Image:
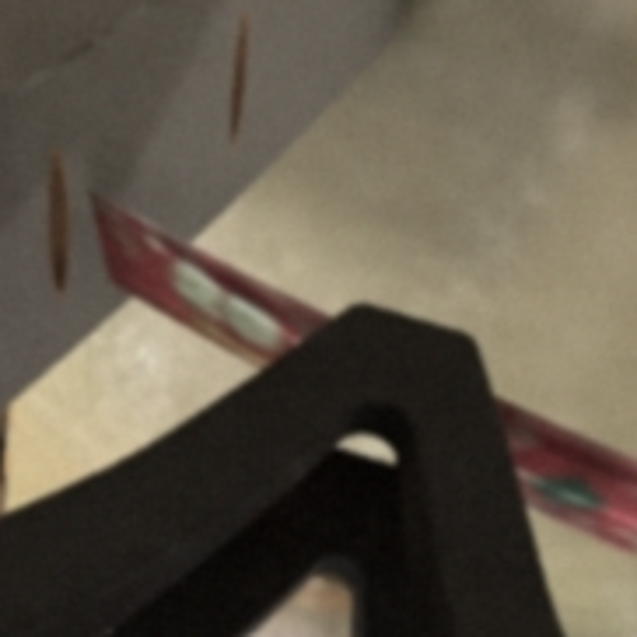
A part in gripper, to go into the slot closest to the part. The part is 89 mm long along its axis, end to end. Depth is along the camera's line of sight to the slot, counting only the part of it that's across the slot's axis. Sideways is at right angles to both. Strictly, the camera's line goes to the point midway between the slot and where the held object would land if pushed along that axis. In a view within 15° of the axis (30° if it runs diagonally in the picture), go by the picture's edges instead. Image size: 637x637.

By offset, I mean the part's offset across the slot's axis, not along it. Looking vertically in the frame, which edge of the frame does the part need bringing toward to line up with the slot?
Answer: The bottom edge
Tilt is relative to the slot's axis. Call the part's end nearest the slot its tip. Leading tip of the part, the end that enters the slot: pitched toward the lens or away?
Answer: Toward the lens
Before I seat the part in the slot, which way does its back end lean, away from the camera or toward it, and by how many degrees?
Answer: Away from the camera, by 2 degrees.
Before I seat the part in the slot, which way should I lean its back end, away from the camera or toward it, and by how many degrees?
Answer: Toward the camera, by 2 degrees.
